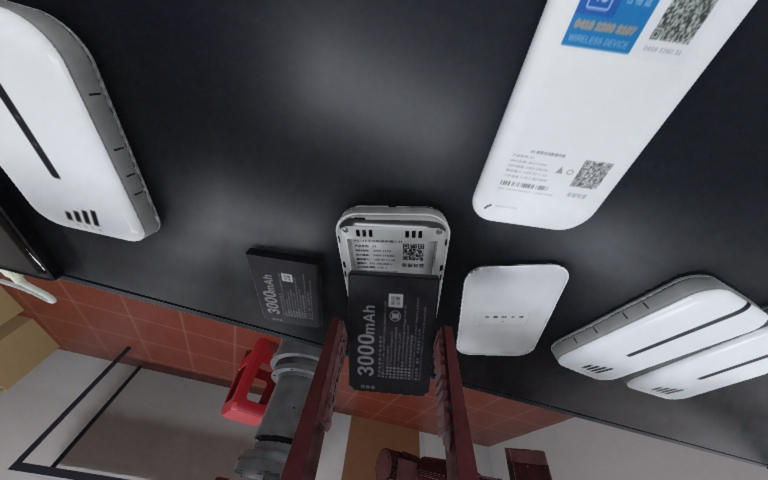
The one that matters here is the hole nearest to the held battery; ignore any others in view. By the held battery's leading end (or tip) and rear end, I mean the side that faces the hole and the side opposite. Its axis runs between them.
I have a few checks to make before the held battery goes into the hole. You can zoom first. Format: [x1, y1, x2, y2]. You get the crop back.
[290, 200, 510, 420]
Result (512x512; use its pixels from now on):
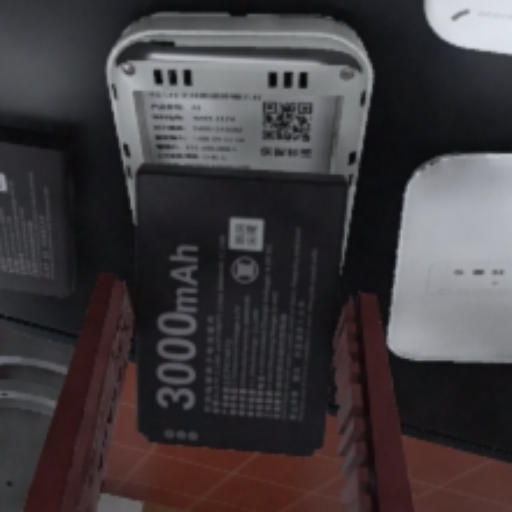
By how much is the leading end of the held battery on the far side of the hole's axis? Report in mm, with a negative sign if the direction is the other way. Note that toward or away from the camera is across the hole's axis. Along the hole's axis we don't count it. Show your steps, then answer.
Leading end at [235, 307], hole at [238, 204]
Gap along the axis ≈ 24.0 mm
Pushed straight in, it lands at [240, 230]
Its miss has a component of 26.2 px away from the camera
Scale that way ≈ 2.35 px/mm
Offset = 26.2 / 2.35 = 11.1 mm
So: +11.1
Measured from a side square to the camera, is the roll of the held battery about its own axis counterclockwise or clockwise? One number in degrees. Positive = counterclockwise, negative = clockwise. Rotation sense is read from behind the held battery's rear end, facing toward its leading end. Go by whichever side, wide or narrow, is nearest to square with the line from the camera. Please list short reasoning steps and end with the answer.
Across its leading end, its midline runs from [140, 300] to [332, 314]
Square to the camera, that would run from [140, 298] to [332, 316]
So it's rolled about 1° counterclockwise
So: +1
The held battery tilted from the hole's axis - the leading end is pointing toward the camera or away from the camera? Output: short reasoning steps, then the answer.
If it were straight, the held battery would be seen about 59° from end-on
It's seen about 35° from end-on
Its rear end leans 59 - 35 = 24° toward the camera, so its leading end points away from the camera
So: Away
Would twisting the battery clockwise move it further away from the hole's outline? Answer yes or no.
Yes
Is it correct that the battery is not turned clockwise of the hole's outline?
No
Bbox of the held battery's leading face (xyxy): [139, 161, 346, 438]
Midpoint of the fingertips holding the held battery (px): [234, 308]
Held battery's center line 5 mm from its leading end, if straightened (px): [234, 325]
